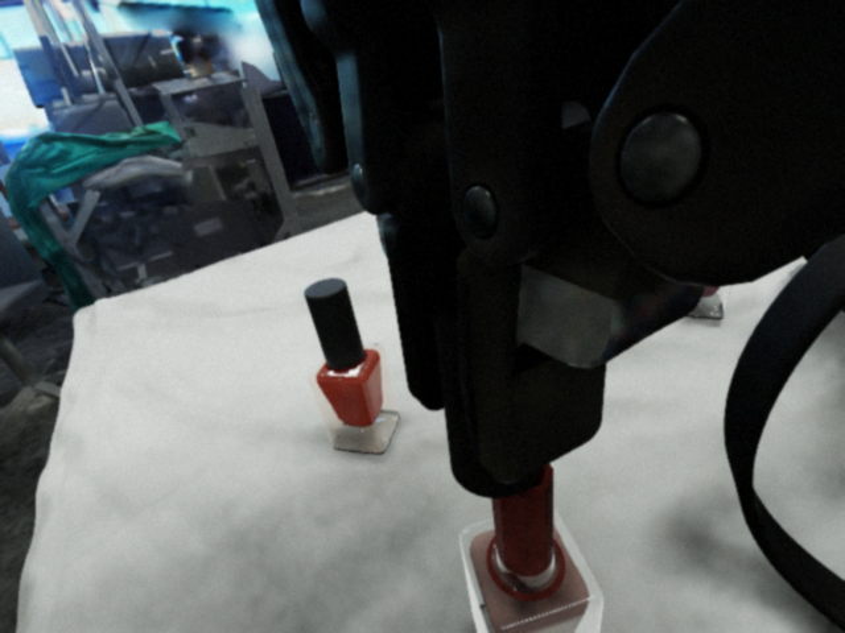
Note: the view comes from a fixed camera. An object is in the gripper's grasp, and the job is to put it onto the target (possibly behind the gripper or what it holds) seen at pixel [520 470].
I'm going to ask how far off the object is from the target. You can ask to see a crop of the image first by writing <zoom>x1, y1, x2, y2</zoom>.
<zoom>390, 390, 590, 590</zoom>
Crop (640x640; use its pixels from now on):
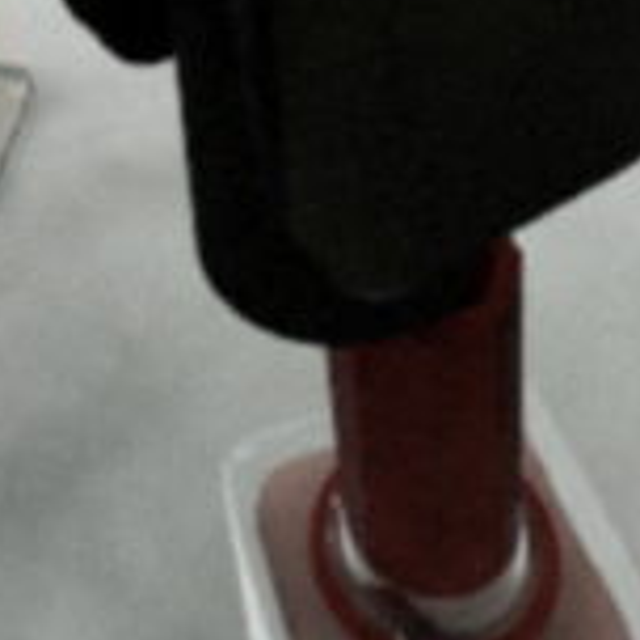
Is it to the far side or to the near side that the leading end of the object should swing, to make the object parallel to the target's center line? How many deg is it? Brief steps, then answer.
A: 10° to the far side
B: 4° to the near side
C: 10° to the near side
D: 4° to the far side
If it were straight, the object would be seen about 40° from end-on
It's seen about 44° from end-on
Its top leans 44 - 40 = 4° to the far side, so its leading end points to the near side
So: D
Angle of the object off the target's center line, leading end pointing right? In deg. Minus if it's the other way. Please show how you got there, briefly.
Leading end at (331, 236)
10 mm back along its center line: (324, 110)
If it were straight, that would be at (320, 118)
The difference has a component of 5.0 px right
At about 17.32 px/mm, that's 5.0 / 17.32 = 0.3 mm
Its top leans asin(0.3 / 10) = 2° that way, so its leading end points left
So: -2
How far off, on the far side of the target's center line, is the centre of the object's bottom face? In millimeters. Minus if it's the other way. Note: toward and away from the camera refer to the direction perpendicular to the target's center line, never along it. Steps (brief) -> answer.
Leading end at (331, 236), target at (418, 256)
Gap along the axis ≈ 3.4 mm
Pushed straight on, it lands at (335, 272)
Its miss has a component of 15.5 px to the near side
Scale that way ≈ 13.27 px/mm
Offset = 15.5 / 13.27 = 1.2 mm
So: -1.2
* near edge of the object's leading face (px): (336, 351)
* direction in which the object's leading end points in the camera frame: [0.11, 0.88, 0.45]
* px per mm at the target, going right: 16.2
